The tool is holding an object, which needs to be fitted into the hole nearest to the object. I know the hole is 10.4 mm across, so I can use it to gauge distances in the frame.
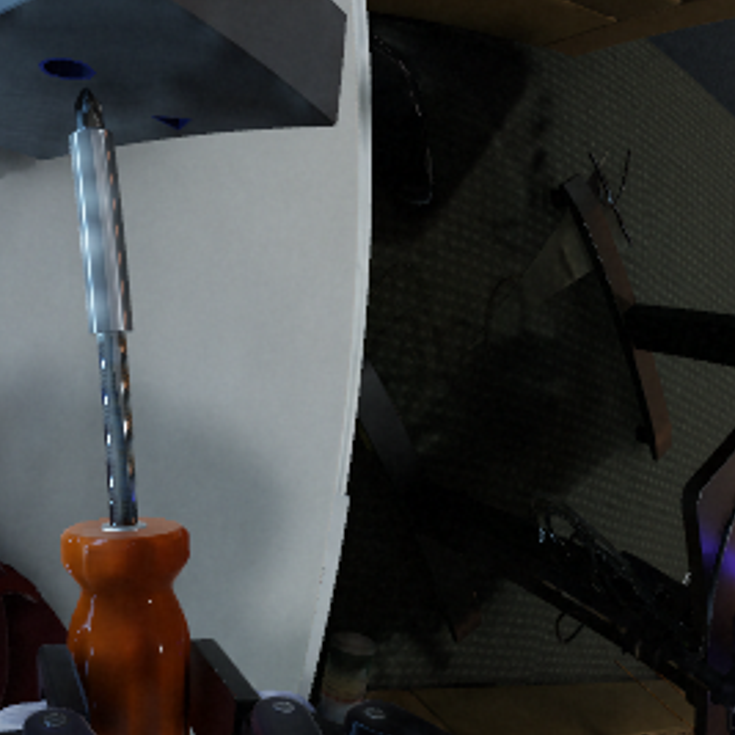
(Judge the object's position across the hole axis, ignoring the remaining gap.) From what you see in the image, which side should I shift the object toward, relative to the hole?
The left
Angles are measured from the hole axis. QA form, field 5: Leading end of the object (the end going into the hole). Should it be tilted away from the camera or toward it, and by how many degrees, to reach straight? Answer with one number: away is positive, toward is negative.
-3°
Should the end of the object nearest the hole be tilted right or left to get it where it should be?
right
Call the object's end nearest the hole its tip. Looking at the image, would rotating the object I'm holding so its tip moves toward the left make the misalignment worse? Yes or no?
Yes
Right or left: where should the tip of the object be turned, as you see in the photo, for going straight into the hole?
right
